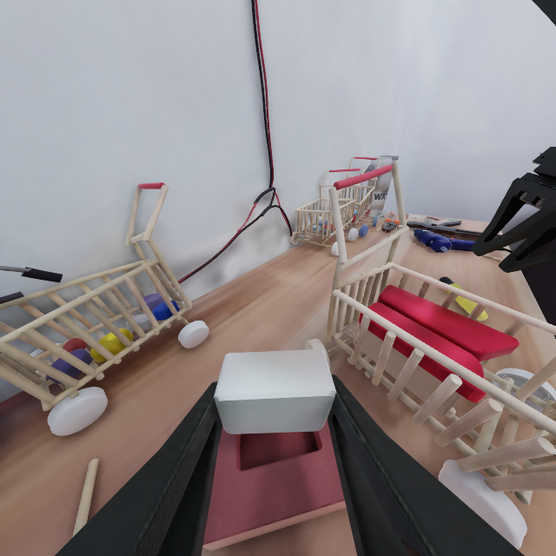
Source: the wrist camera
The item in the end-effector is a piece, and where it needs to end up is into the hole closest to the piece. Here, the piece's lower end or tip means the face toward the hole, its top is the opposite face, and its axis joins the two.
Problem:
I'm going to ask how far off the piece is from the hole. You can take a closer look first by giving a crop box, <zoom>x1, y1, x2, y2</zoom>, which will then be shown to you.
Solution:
<zoom>220, 370, 370, 520</zoom>
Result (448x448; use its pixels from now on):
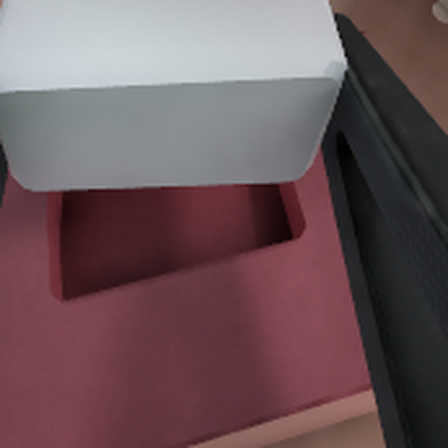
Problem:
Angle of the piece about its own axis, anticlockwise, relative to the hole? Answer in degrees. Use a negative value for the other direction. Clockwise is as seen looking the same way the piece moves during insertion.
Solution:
-9.0
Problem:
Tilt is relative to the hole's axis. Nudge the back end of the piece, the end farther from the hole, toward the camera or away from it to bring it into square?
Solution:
Toward the camera
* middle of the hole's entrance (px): [171, 195]
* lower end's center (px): [165, 116]
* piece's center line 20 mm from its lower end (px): [161, 49]
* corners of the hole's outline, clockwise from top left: [47, 158], [270, 107], [309, 235], [46, 305]
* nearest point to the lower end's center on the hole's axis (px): [164, 115]
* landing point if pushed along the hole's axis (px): [172, 195]
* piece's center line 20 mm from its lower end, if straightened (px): [160, 56]
